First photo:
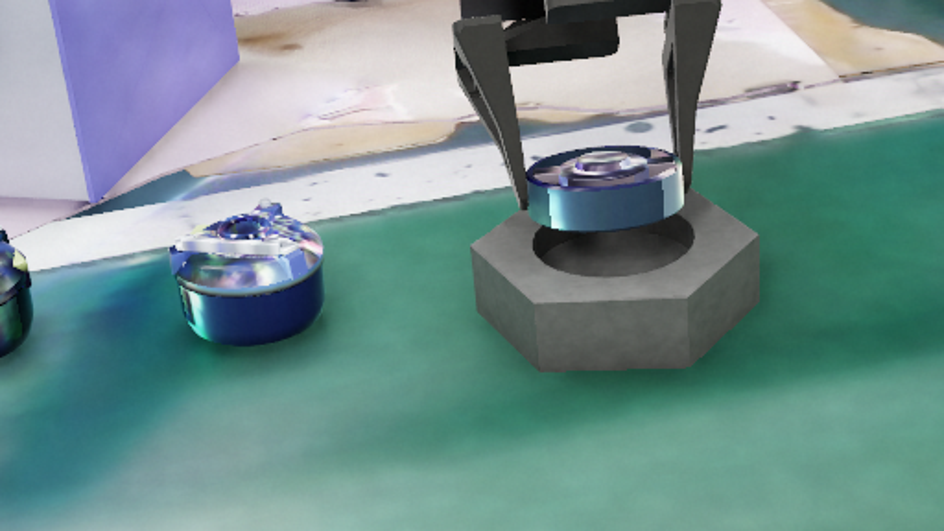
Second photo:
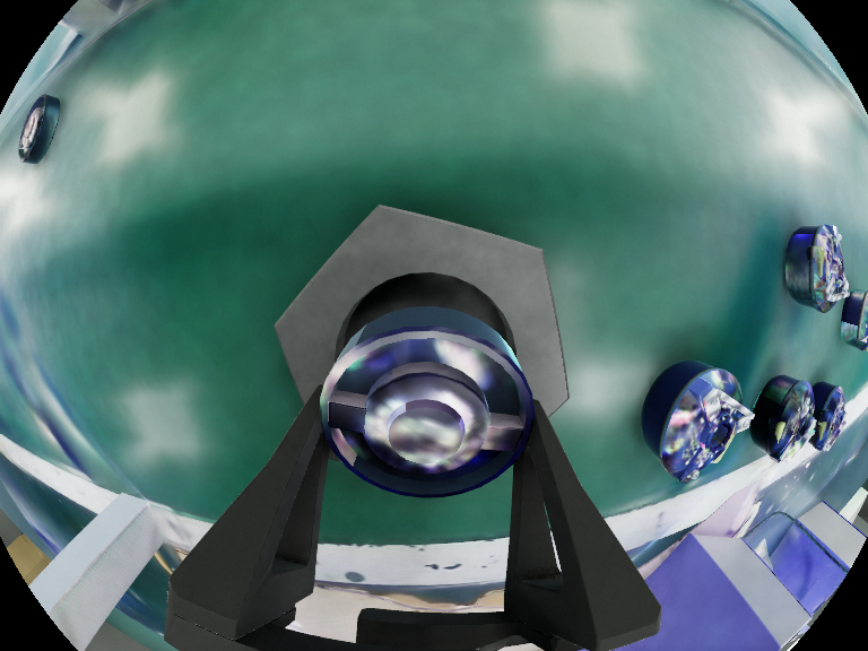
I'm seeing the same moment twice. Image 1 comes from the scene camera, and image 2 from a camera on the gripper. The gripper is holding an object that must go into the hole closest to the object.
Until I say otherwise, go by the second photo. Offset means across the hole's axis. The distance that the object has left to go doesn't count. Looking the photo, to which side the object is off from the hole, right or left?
Right

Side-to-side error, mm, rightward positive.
1.0 mm

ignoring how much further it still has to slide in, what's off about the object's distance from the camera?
it's too far

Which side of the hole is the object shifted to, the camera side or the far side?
The far side, 7.2 mm.

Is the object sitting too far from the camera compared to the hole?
Yes

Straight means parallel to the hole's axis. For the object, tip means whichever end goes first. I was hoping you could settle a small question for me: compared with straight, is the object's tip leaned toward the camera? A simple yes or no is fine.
Yes

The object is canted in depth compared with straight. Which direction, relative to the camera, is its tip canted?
Toward the camera

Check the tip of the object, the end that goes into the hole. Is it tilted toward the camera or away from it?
Toward the camera
